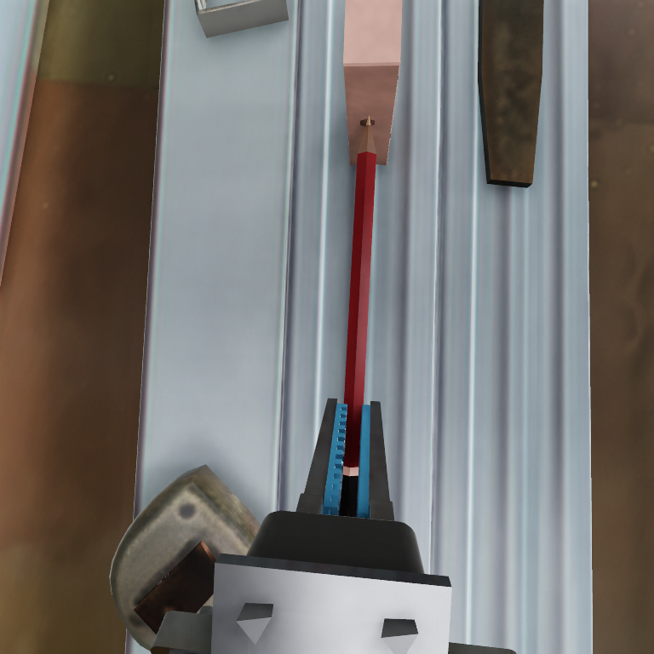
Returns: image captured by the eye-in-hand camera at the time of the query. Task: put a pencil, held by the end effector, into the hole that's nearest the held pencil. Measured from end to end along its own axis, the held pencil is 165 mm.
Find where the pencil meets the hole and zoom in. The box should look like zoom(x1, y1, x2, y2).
zoom(320, 70, 430, 180)
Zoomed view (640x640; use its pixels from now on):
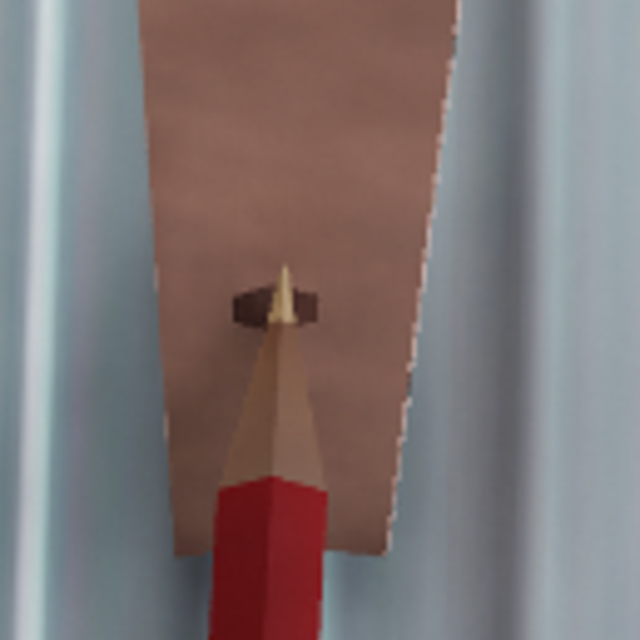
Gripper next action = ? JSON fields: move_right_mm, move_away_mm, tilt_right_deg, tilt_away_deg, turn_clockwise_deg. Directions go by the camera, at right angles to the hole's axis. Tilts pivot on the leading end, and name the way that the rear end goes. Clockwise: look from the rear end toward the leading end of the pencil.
{"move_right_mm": -0.5, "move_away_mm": 7.3, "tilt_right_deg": 1, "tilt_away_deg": 1, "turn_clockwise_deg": 0}
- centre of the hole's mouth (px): (275, 309)
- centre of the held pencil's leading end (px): (284, 268)
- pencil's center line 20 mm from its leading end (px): (268, 564)
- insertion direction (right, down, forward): [0.04, -1.00, 0.04]
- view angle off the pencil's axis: 60°
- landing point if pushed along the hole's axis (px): (284, 250)
